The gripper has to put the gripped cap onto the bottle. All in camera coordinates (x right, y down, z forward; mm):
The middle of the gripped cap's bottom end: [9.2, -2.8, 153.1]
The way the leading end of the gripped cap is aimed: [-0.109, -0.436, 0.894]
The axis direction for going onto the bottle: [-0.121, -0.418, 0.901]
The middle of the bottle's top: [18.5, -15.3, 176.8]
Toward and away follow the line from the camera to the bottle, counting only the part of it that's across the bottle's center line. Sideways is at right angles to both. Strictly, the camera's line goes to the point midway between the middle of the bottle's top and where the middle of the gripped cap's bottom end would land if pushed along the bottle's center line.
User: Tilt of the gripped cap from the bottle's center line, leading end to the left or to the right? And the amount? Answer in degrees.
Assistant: Right, 1.1°

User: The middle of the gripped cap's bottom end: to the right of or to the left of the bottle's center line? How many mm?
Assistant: Left, 12 mm

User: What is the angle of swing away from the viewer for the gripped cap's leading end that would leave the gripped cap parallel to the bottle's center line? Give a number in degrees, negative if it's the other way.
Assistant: 0.7
